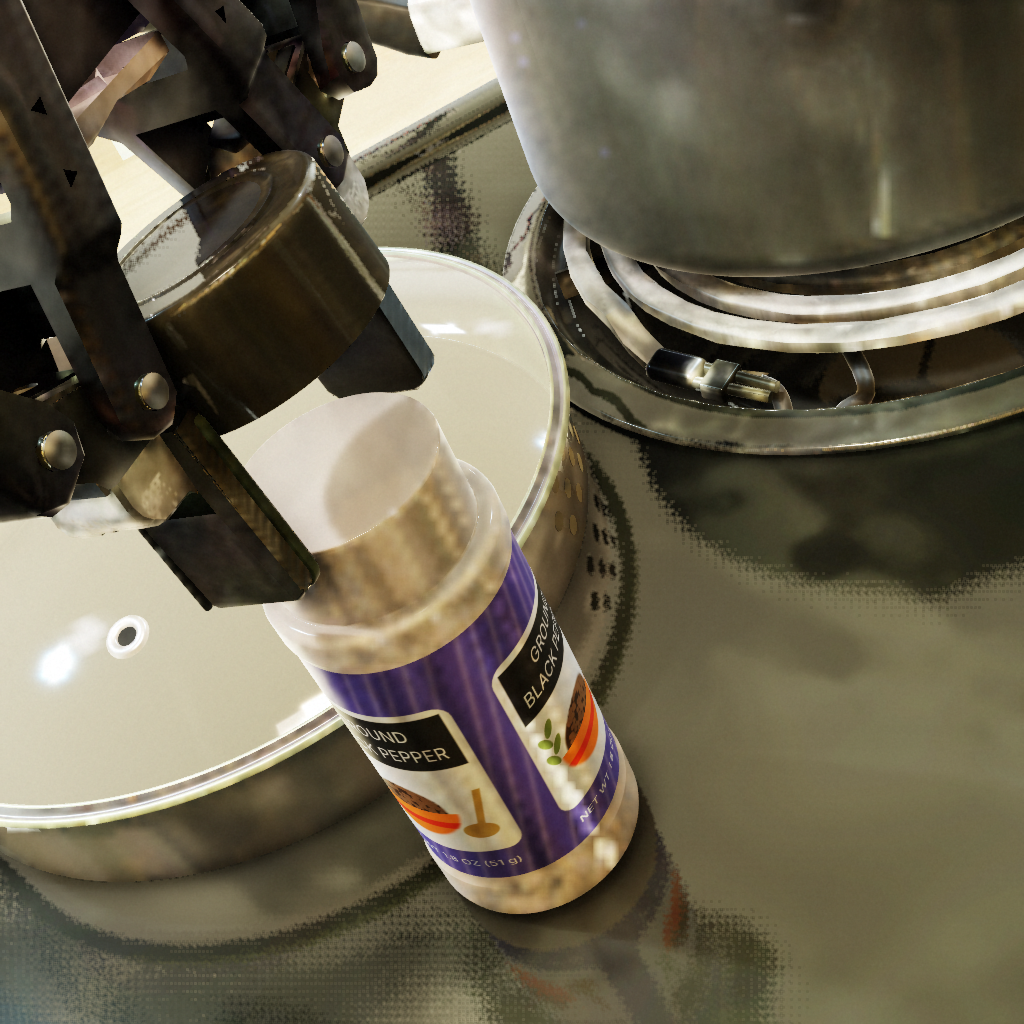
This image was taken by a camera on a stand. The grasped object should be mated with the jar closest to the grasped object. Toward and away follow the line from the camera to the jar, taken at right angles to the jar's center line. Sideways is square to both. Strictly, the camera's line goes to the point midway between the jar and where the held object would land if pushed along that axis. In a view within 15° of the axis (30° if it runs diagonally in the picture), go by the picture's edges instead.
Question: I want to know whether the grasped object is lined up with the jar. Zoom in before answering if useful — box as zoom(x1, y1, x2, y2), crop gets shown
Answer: zoom(0, 140, 520, 660)
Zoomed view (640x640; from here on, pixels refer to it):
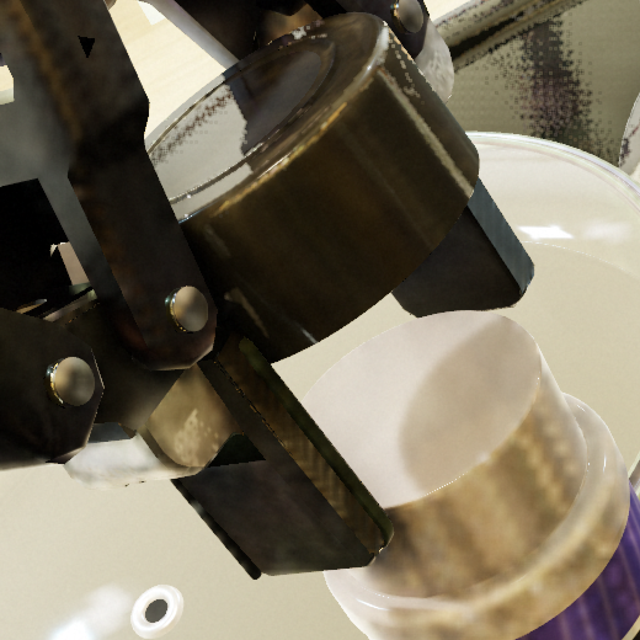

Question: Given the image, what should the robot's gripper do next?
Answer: Swing the grasped object's top 8 deg right and 9 deg toward the camera, pivoting on its lower end. Shift the grasped object 2 mm left and 2 mm toward the camera. Then push it straight on.

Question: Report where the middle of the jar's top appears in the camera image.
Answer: (408, 404)

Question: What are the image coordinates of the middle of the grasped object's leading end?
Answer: (334, 249)

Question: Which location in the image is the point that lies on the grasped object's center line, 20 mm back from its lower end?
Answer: (236, 126)

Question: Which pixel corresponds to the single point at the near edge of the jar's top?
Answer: (452, 482)

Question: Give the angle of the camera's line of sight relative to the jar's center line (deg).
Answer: 54 deg

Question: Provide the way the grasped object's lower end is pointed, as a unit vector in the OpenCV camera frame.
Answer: [0.50, 0.68, 0.54]

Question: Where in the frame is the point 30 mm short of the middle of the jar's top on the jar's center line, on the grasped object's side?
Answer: (309, 233)

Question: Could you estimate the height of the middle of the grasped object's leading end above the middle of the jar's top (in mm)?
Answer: 25 mm

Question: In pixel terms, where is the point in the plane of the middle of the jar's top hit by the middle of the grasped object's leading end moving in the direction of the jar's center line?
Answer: (414, 391)

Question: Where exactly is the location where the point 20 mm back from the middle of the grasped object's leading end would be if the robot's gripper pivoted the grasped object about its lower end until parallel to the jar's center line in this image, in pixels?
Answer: (261, 122)
